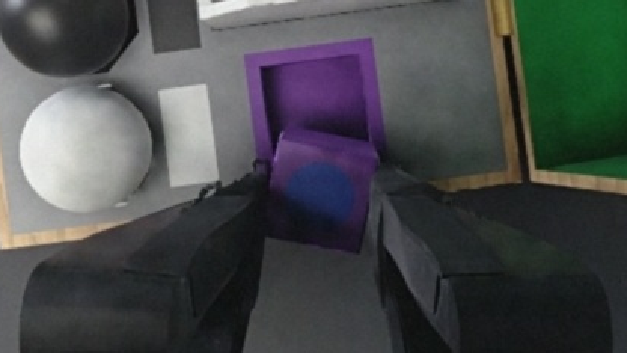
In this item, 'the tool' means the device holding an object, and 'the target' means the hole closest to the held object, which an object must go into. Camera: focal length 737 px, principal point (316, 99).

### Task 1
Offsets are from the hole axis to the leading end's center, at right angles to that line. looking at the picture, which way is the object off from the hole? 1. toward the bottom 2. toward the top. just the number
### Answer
1
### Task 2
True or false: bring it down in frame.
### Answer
False
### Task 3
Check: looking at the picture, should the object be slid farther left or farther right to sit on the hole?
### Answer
Farther left
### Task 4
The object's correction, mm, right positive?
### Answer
-1.2 mm
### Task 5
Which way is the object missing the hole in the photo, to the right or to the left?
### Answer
It's missing it to the right.
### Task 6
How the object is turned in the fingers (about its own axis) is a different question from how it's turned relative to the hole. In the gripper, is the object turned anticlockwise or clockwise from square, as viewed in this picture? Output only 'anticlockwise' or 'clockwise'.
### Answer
clockwise
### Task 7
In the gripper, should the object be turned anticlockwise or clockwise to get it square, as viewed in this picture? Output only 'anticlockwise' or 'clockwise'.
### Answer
anticlockwise
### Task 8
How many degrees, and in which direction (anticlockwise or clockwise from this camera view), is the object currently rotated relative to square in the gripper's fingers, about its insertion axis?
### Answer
11.1°, clockwise
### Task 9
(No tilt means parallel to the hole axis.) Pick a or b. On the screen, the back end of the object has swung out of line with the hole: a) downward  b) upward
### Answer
a
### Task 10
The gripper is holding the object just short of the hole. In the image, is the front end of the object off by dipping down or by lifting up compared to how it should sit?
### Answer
up
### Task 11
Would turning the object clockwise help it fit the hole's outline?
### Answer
No.
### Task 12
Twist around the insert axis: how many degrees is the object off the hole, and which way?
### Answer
18.1°, clockwise
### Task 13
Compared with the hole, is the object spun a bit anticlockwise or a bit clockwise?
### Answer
clockwise
